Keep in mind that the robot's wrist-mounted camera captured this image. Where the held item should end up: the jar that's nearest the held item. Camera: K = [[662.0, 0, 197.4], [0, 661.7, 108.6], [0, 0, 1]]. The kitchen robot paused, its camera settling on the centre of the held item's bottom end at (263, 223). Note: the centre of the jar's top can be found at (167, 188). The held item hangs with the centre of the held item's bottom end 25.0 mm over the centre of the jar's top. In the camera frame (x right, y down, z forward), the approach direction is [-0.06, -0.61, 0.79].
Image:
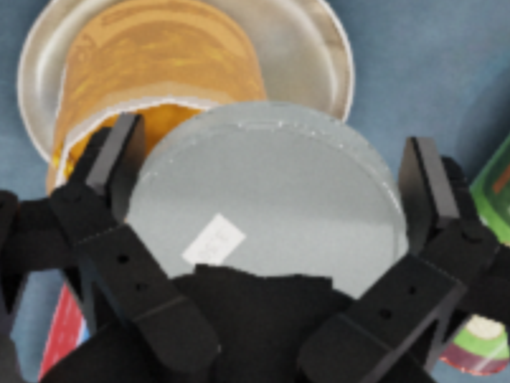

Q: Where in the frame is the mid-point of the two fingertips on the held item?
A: (271, 139)

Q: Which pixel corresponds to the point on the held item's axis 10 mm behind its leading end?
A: (262, 242)

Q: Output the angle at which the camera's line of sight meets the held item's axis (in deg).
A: 34°

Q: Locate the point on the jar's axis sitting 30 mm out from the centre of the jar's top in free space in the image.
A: (168, 255)

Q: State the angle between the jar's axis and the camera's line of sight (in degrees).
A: 44°

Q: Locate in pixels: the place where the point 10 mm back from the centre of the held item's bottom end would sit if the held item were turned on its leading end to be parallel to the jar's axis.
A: (268, 248)

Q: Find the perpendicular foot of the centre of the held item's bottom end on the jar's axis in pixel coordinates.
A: (168, 243)

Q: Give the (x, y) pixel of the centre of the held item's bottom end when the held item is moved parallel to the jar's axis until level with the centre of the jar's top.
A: (254, 169)

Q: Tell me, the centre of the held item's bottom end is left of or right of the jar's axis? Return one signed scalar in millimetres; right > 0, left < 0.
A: 31

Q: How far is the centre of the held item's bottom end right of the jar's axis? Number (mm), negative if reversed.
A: 31

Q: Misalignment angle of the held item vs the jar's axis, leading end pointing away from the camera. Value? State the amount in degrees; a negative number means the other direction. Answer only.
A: 15

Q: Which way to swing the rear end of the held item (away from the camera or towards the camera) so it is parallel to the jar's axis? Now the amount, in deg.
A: Away, 15°

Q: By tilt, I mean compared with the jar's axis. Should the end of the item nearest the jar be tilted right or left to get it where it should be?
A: left

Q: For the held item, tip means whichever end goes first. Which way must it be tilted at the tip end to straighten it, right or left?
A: left

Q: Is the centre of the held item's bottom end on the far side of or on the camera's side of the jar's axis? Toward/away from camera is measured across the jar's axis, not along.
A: Camera's side

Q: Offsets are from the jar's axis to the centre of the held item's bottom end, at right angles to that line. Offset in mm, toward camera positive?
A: 5 mm
